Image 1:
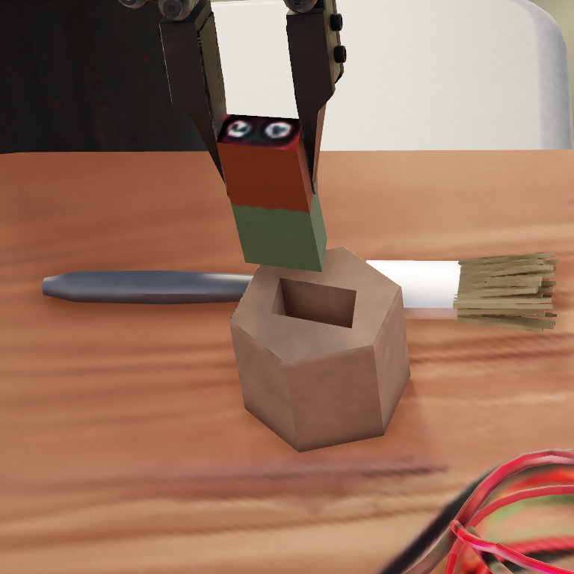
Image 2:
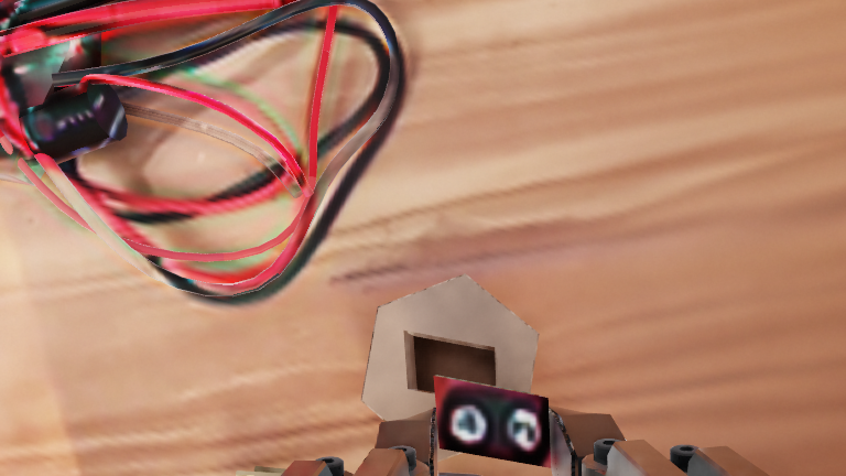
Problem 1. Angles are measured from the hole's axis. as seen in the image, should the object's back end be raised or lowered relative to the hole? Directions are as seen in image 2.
it should be raised.

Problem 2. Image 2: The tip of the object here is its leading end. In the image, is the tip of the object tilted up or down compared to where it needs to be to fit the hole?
up

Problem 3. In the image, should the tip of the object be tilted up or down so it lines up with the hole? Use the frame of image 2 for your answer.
down

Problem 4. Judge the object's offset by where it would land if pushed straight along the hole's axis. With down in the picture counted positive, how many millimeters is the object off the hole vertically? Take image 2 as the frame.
12.7 mm

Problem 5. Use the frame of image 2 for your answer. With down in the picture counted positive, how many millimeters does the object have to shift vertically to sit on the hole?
-12.7 mm

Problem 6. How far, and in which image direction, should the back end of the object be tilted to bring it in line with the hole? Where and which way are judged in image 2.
4° to the left

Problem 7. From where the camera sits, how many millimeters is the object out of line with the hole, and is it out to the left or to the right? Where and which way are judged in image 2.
10.2 mm, to the right

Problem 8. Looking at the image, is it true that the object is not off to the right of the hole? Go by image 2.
No
